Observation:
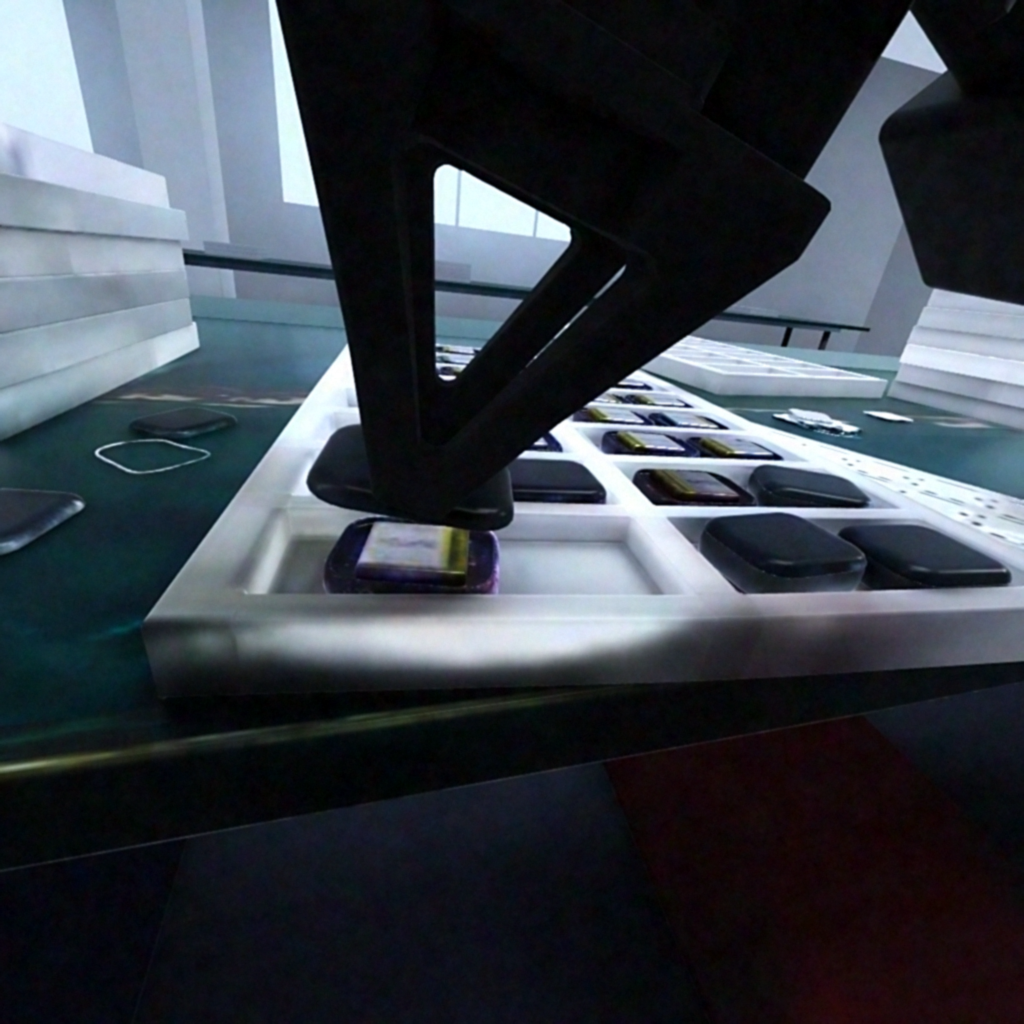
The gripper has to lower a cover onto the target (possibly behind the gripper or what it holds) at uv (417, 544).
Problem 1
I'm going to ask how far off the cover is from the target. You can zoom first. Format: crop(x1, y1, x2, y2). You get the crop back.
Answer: crop(210, 410, 580, 780)
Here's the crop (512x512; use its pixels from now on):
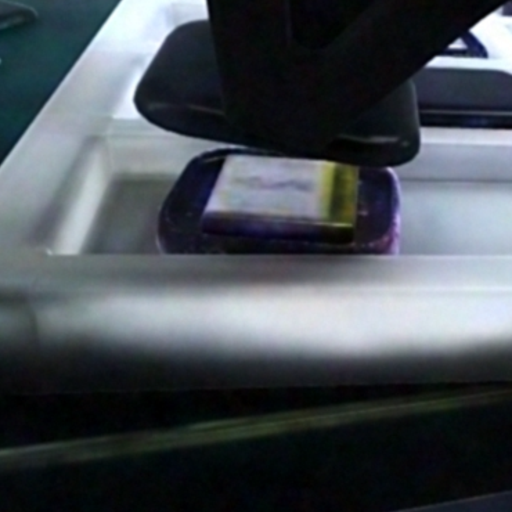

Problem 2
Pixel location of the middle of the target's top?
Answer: [286, 185]

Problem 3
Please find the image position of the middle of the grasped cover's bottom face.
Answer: [288, 92]

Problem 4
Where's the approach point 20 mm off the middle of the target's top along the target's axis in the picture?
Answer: [289, 95]

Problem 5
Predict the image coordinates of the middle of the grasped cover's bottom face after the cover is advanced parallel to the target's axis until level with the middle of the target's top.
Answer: [284, 219]

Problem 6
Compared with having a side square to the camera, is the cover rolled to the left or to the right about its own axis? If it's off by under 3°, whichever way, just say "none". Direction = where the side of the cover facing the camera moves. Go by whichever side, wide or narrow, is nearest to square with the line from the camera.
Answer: none

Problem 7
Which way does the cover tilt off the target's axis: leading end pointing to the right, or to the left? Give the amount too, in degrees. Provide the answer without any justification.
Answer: 7° left

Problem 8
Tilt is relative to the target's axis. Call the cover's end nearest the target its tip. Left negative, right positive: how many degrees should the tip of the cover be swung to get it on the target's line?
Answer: 7°

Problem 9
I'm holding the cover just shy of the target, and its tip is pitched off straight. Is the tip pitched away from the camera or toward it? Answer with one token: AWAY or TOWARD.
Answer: AWAY

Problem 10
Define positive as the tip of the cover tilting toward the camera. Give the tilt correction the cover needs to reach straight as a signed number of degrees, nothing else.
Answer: 7

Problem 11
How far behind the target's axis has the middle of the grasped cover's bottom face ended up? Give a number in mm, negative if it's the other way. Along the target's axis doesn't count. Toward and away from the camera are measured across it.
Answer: -13.1

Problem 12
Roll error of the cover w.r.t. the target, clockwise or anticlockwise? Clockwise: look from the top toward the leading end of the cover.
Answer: Anticlockwise

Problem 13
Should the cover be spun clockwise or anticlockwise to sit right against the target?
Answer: clockwise
